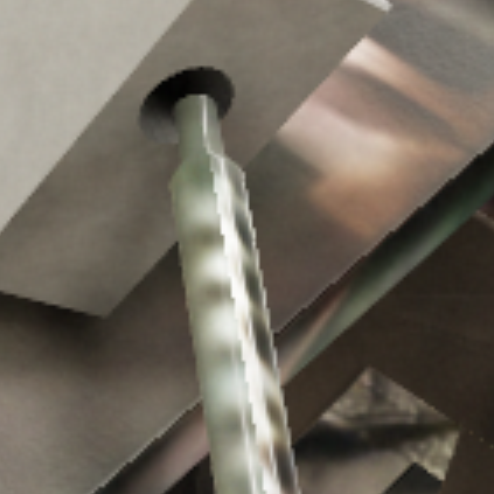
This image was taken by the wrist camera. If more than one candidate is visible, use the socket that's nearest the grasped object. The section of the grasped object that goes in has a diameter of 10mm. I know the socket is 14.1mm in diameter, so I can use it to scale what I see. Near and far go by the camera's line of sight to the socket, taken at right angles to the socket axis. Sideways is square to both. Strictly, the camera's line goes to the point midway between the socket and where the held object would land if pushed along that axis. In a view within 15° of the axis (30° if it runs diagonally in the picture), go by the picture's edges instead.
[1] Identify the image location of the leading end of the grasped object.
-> [194, 109]

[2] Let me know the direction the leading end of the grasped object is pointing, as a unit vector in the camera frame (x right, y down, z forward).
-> [-0.09, -0.87, 0.48]

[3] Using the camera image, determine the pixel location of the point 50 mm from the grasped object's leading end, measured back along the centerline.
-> [243, 410]

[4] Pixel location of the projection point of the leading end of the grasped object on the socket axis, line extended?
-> [188, 110]

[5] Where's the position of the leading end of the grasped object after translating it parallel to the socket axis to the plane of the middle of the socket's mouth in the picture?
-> [192, 104]

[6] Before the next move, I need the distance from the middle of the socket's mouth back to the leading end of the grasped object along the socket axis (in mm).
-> 0.9 mm

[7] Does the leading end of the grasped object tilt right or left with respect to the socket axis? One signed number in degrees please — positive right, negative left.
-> 13

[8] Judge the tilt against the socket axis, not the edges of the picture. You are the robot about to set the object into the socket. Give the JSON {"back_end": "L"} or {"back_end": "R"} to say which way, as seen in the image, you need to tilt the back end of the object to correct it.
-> {"back_end": "R"}

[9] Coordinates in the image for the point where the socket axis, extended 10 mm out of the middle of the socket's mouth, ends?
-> [211, 157]

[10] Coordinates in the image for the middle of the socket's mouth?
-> [186, 106]

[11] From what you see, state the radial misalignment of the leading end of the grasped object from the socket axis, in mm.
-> 1.0 mm
